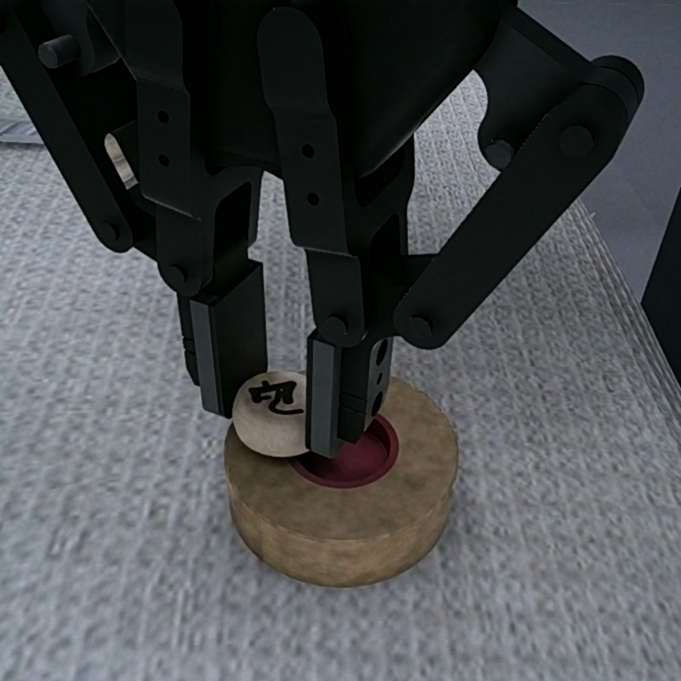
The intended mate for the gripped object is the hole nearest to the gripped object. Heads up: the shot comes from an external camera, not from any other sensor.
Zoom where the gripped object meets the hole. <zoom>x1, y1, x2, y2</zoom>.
<zoom>70, 240, 470, 640</zoom>
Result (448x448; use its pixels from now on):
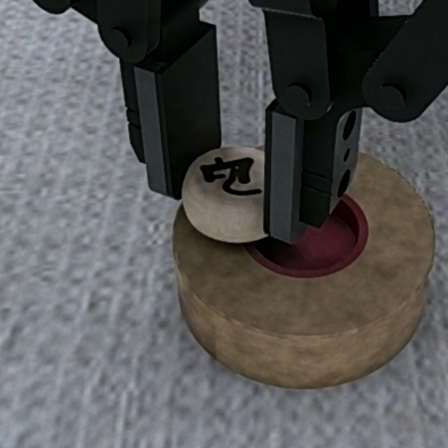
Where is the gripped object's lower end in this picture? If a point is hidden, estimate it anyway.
(236, 211)
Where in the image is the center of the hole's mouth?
(304, 227)
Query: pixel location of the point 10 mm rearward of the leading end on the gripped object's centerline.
(238, 177)
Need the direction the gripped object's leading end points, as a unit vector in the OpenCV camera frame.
[-0.08, 0.83, 0.54]
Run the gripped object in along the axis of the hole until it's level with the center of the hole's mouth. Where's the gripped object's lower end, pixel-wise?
(236, 224)
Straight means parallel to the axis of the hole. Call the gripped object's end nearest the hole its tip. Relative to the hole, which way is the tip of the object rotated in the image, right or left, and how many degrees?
Left, 3 degrees
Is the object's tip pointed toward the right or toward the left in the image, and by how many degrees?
Toward the left, 3°
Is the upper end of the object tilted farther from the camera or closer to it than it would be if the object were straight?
farther
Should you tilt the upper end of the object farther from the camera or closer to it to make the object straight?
closer
